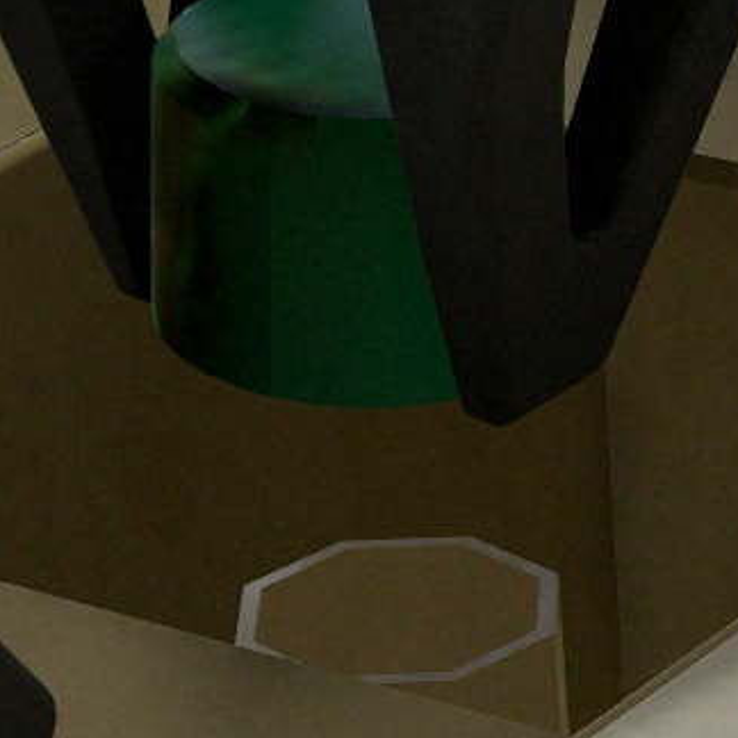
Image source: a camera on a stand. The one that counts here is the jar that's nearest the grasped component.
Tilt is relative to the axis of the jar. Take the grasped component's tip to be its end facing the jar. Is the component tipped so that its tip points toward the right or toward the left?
Its tip points toward the left.
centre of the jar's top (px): (397, 607)
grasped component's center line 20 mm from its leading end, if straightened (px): (337, 72)

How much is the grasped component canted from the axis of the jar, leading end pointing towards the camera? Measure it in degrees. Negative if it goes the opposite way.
-3

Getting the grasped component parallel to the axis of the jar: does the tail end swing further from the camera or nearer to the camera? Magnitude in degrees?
further, 3 degrees
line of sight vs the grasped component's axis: 64 degrees
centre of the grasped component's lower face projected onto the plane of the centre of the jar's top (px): (376, 614)
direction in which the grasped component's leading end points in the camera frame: [0.00, 0.89, 0.45]

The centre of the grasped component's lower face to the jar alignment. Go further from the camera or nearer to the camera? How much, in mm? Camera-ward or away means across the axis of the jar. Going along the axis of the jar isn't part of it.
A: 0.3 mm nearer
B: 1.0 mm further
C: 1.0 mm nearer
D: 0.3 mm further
B

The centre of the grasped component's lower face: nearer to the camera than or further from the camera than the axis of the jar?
nearer
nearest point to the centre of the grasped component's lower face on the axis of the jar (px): (375, 307)
